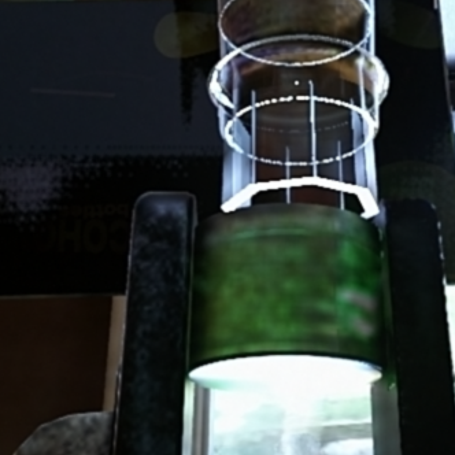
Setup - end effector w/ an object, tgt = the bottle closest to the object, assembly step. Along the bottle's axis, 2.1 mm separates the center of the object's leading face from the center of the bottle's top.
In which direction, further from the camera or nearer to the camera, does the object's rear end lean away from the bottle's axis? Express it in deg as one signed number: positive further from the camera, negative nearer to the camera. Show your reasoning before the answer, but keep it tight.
If it were straight, the object would be seen about 70° from end-on
It's seen about 71° from end-on
Its rear end leans 71 - 70 = 1° further from the camera, so its leading end points nearer to the camera
So: +1
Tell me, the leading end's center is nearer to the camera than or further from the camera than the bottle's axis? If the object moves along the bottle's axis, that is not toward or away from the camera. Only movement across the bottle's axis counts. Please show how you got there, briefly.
Leading end at (285, 237), bottle at (301, 209)
Gap along the axis ≈ 2.1 mm
Pushed straight on, it lands at (285, 222)
Its miss has a component of 12.8 px further from the camera
Scale that way ≈ 2.74 px/mm
Offset = 12.8 / 2.74 = 4.7 mm
So: further
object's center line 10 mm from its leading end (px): (285, 313)
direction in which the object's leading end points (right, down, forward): [-0.01, -0.84, 0.54]
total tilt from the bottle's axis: 1 degree
